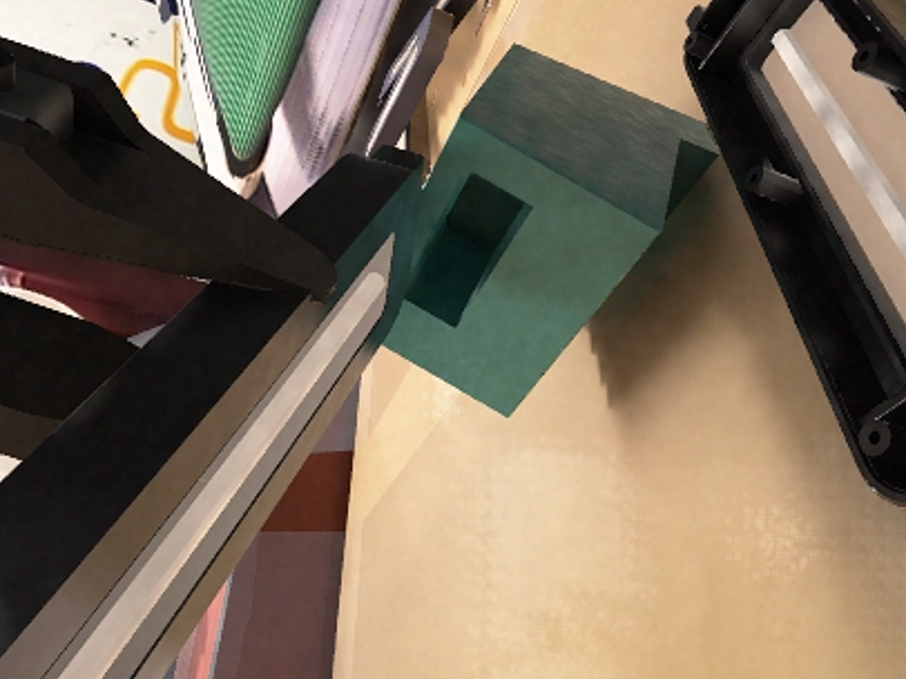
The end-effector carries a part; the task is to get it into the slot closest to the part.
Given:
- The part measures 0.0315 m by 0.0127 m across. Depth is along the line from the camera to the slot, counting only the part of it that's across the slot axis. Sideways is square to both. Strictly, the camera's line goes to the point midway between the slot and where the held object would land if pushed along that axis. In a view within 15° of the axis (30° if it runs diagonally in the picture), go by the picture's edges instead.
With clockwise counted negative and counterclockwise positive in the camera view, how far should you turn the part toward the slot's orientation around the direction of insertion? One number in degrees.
-17°
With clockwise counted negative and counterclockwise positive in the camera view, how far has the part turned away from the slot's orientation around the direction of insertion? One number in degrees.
+17°
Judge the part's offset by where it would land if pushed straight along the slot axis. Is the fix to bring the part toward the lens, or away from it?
Away from the lens, 2 mm.
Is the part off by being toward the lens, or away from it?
Toward the lens, 2 mm.
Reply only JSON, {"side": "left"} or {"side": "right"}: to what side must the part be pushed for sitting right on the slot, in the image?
{"side": "right"}
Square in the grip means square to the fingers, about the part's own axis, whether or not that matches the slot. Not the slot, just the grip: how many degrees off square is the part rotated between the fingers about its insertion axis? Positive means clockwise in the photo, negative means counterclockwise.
-11°
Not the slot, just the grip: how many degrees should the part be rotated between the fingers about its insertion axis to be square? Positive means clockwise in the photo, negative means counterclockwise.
11°
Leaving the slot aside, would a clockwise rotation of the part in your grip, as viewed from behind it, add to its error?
No
